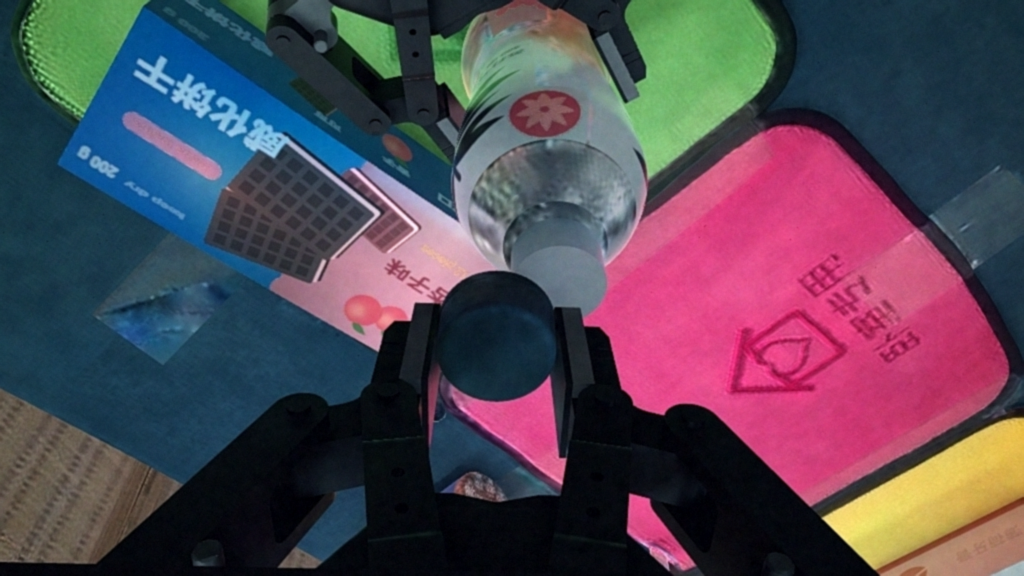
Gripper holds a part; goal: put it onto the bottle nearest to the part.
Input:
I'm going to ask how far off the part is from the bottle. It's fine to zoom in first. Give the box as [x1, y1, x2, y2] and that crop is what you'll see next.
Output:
[390, 130, 720, 460]
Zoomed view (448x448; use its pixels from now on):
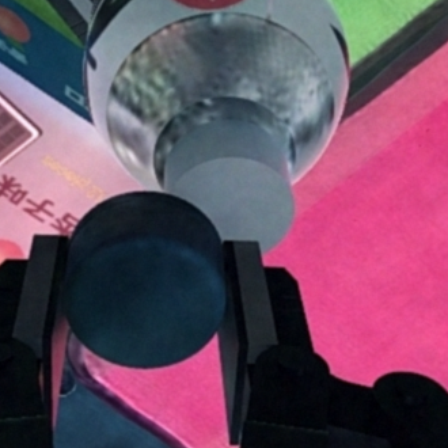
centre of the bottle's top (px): (229, 212)
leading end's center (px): (145, 258)
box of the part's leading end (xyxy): [66, 189, 223, 322]
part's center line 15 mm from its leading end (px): (144, 300)
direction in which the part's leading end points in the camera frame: [-0.01, -0.50, 0.87]
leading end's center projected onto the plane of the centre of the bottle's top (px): (145, 231)
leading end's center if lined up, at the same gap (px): (232, 239)
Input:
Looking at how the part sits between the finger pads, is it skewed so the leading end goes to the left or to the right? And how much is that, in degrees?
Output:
0°
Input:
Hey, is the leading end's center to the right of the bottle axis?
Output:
no
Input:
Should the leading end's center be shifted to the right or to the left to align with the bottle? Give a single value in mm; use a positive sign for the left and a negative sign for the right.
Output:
-17.7
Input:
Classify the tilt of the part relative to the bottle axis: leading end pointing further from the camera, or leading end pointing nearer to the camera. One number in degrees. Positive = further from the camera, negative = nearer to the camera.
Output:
5
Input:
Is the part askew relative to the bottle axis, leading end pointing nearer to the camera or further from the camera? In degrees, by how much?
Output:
further, 5°
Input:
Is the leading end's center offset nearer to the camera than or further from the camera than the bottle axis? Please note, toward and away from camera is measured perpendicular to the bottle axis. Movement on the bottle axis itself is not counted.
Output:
further
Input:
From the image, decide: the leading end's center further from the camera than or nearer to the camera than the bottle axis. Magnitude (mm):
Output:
further, 3.7 mm
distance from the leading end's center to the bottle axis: 18.1 mm
